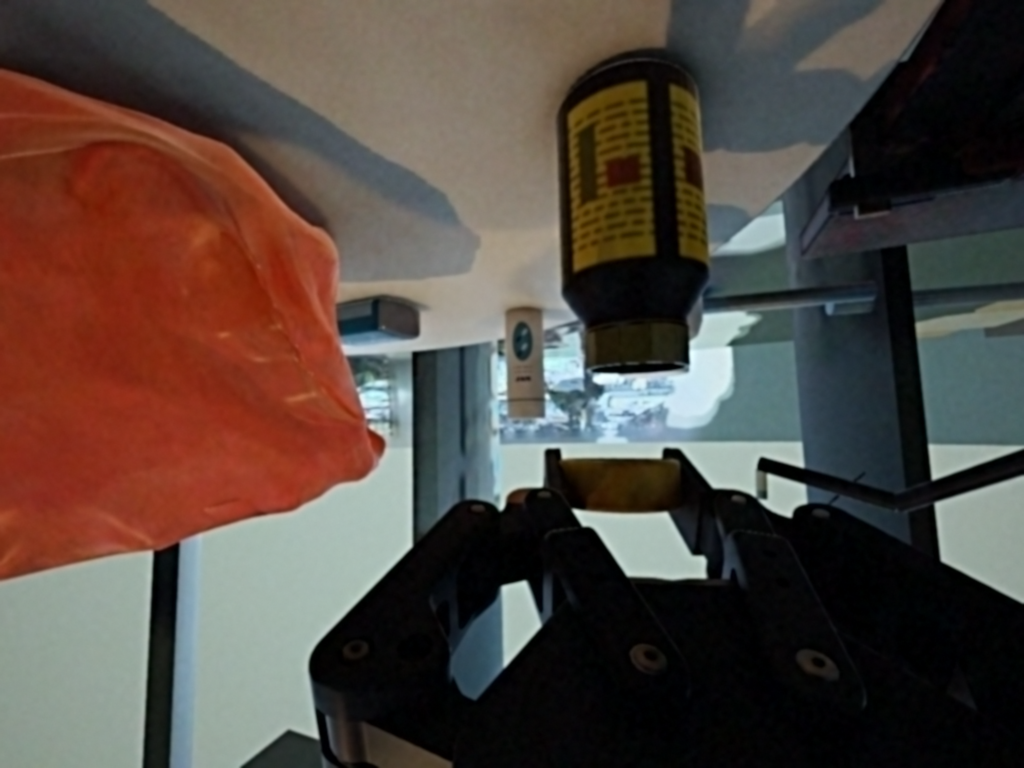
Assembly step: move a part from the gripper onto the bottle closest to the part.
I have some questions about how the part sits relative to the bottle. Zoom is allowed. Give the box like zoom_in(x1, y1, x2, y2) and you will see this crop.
zoom_in(480, 290, 780, 590)
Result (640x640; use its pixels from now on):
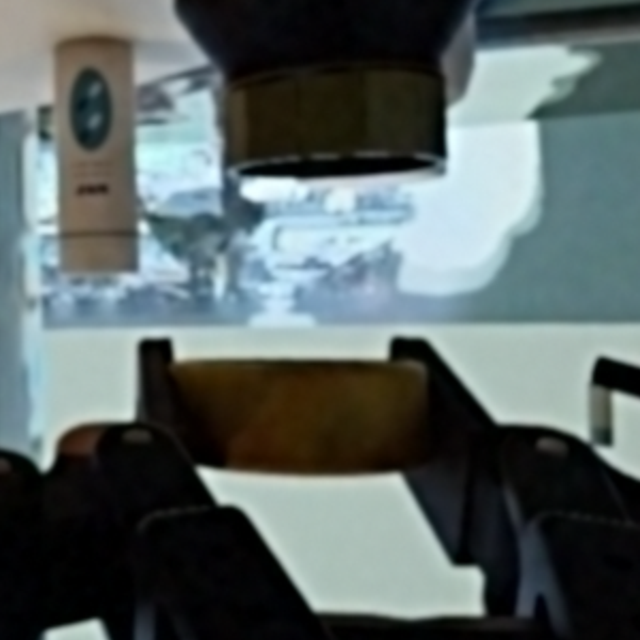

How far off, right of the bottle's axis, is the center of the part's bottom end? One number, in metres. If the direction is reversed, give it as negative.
-0.0083

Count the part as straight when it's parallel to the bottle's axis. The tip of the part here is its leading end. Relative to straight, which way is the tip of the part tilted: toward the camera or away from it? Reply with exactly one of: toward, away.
away

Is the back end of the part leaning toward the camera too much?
Yes

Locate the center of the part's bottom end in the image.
(291, 359)

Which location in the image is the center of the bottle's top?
(334, 169)

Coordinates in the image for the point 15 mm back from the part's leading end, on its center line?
(294, 451)

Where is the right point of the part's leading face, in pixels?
(425, 361)

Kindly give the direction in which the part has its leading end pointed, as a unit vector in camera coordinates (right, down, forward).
[0.01, -0.99, 0.15]

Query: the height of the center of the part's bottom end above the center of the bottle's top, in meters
0.0314 m

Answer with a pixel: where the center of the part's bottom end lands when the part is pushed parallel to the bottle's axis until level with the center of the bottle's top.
(283, 172)

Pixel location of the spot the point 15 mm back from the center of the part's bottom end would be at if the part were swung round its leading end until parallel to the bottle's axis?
(295, 450)
